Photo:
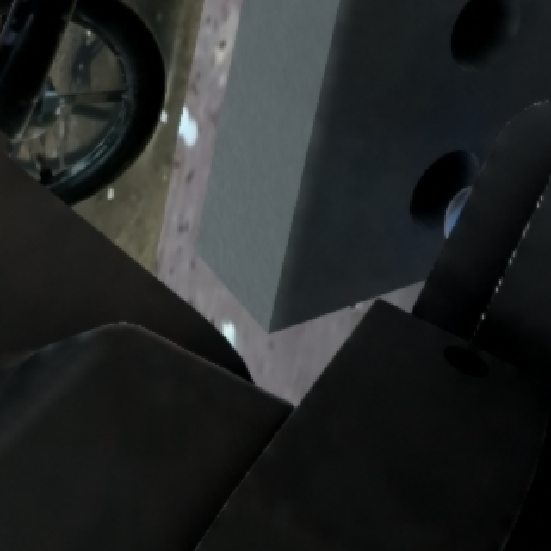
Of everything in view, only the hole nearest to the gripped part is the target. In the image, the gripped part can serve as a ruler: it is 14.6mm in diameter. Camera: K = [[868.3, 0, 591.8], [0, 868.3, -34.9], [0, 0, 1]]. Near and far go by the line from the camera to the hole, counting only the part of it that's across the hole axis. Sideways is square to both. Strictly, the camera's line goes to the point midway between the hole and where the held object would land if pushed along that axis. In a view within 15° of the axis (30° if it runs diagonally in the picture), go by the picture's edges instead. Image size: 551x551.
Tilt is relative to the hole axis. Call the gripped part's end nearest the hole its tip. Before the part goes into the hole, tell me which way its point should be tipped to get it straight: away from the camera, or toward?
Away
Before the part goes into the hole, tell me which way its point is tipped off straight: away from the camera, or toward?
Toward
